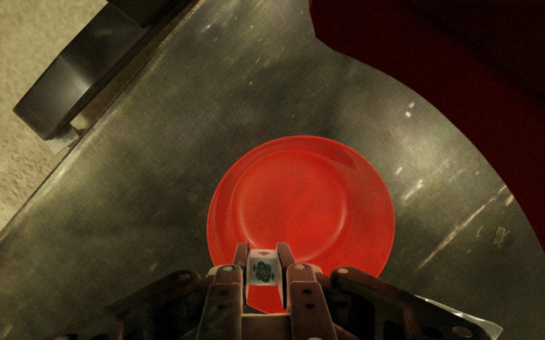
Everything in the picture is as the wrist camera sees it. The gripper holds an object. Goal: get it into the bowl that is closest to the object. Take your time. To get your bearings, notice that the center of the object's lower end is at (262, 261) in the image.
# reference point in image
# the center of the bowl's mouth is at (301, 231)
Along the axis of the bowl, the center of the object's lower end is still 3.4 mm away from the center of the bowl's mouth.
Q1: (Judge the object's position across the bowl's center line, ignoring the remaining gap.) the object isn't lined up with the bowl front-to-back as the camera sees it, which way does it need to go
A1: forward, toward the camera
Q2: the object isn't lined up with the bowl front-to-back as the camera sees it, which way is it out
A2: back, away from the camera
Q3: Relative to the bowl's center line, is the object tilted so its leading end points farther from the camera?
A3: Yes
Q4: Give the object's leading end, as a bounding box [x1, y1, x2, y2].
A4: [249, 248, 276, 274]
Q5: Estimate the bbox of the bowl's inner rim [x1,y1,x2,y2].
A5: [209, 138, 392, 316]
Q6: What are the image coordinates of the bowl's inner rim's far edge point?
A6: (316, 315)
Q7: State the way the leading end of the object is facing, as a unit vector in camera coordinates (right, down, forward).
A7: [-0.05, -0.05, 1.00]
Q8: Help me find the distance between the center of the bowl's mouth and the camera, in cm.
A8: 18.3 cm
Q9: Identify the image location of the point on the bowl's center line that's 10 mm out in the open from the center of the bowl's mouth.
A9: (304, 237)
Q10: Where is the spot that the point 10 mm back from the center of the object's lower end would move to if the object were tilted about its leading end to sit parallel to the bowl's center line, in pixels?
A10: (263, 269)
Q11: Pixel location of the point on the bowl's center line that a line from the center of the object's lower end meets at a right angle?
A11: (302, 233)
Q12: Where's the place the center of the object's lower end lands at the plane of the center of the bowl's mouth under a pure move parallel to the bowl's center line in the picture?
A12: (262, 259)
